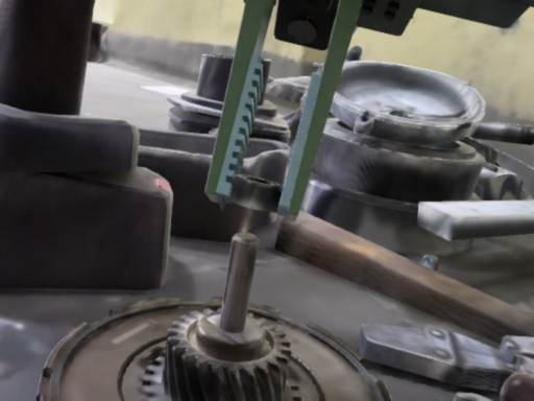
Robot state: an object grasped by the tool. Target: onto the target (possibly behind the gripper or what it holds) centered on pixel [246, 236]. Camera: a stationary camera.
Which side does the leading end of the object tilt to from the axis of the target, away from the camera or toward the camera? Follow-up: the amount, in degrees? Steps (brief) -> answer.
Leading end at [253, 204]
10 mm back along its center line: [260, 175]
If it were straight, that would be at [257, 175]
The difference has a component of 1.0 px away from the camera
At about 0.71 px/mm, that's 1.0 / 0.71 = 1.4 mm
Its rear end leans asin(1.4 / 10) = 8° that way, so its leading end points toward the camera
Answer: Toward, 8°
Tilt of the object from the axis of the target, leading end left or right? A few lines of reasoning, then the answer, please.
Leading end at [253, 204]
10 mm back along its center line: [260, 175]
If it were straight, that would be at [257, 175]
The difference has a component of 2.3 px right
At about 3.02 px/mm, that's 2.3 / 3.02 = 0.8 mm
Its rear end leans asin(0.8 / 10) = 5° that way, so its leading end points left
Answer: Left
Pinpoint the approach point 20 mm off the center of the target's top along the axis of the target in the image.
[255, 179]
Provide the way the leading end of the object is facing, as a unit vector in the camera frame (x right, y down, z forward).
[-0.24, 0.96, 0.14]
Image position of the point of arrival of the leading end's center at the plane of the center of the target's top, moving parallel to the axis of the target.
[248, 235]
